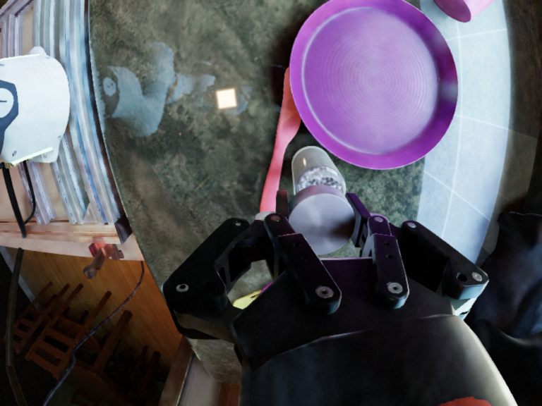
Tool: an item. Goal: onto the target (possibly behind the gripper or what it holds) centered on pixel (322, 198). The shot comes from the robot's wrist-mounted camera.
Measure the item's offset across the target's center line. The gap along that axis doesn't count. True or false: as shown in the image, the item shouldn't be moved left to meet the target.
True

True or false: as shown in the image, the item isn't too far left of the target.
False
